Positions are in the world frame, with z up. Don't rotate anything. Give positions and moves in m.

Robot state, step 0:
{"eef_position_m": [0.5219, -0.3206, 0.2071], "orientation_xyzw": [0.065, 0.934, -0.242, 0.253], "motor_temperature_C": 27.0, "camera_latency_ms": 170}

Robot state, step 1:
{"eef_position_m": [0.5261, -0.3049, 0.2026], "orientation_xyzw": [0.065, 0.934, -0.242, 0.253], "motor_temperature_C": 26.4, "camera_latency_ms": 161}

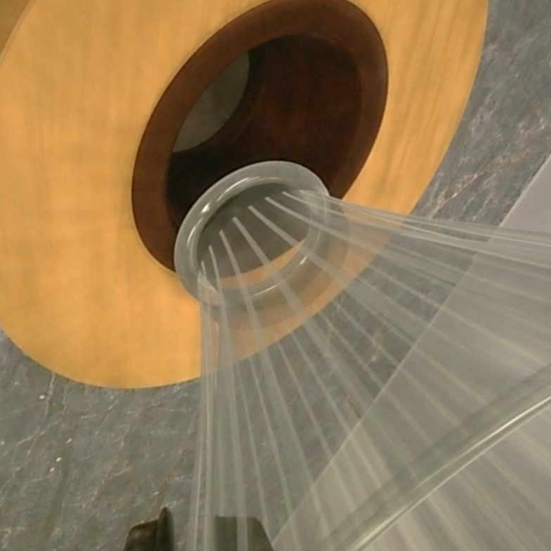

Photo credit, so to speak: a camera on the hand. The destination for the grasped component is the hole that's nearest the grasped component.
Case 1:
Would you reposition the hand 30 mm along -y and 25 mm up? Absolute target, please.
[0.5261, -0.3349, 0.2276]
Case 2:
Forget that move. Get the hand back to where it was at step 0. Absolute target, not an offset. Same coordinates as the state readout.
[0.5219, -0.3206, 0.2071]
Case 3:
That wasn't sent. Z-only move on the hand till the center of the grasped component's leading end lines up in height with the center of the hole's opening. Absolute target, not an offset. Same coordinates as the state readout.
[0.5261, -0.3049, 0.1973]
